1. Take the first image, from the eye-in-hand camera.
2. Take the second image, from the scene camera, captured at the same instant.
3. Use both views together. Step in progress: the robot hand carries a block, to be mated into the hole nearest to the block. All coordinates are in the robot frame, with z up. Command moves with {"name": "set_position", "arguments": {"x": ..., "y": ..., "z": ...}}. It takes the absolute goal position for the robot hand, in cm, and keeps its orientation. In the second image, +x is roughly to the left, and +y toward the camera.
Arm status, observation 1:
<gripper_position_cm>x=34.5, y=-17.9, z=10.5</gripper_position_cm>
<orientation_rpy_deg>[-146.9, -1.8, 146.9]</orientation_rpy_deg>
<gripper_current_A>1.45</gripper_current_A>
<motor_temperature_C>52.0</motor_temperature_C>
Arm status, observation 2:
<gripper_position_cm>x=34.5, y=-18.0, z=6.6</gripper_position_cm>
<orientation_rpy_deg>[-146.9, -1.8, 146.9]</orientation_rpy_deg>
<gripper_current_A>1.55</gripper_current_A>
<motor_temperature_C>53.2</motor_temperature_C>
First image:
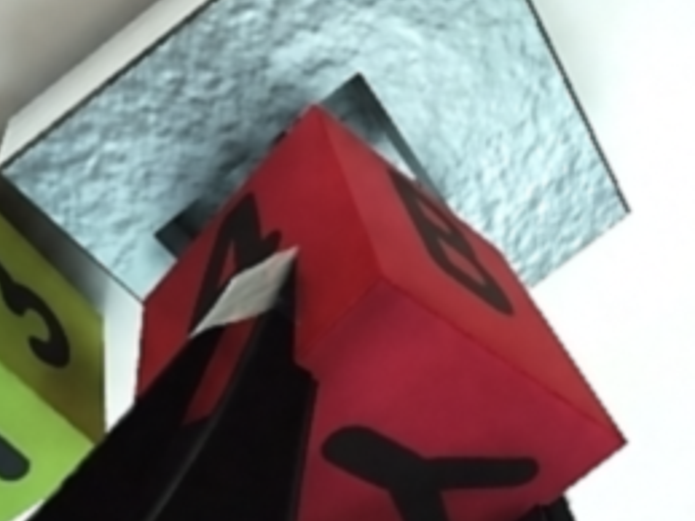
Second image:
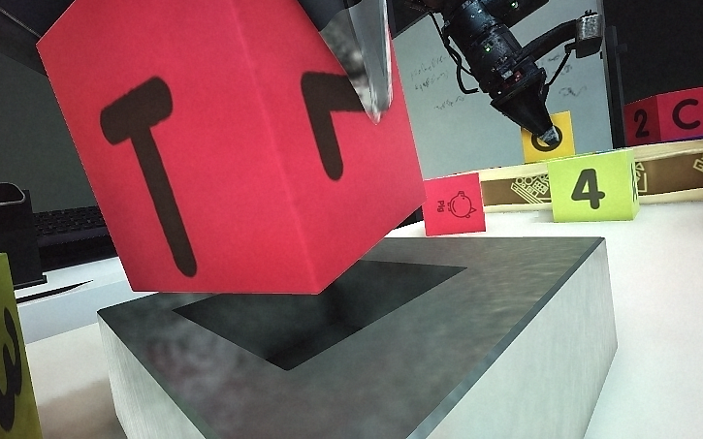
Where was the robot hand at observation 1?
x=34.5, y=-17.9, z=10.5
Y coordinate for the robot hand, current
-18.0
